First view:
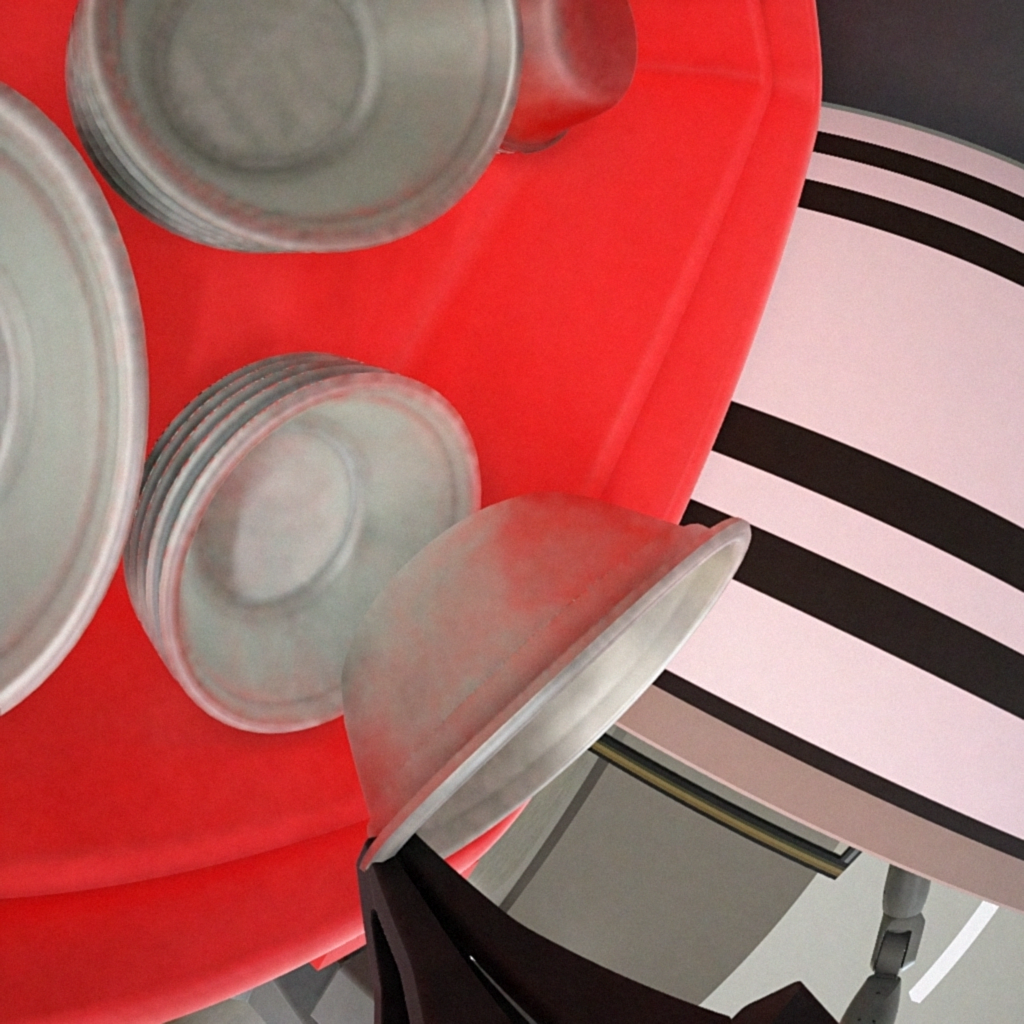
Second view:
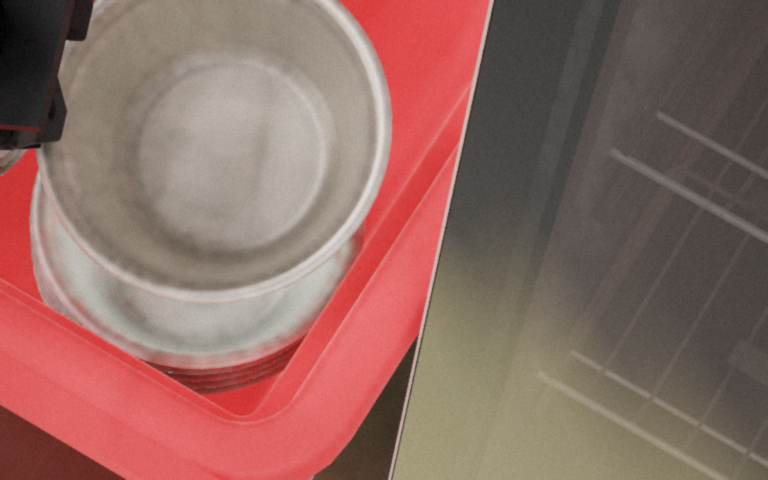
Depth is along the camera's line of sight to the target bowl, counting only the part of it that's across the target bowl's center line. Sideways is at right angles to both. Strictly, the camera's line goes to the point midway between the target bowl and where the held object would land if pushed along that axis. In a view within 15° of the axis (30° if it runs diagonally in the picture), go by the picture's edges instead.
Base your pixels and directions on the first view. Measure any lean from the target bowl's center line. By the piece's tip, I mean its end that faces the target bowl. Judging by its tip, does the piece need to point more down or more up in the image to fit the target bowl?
down
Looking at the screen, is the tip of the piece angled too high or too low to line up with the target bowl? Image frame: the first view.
Too high
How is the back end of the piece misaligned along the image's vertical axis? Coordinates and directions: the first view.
Tilted down
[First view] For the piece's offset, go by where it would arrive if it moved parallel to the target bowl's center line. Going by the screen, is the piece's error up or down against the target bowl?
The error is up on the screen.
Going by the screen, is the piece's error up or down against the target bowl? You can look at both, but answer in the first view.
The error is up on the screen.
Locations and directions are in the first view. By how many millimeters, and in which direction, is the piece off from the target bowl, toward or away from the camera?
2.5 mm away from the camera
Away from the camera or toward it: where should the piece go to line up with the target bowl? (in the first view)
Toward it
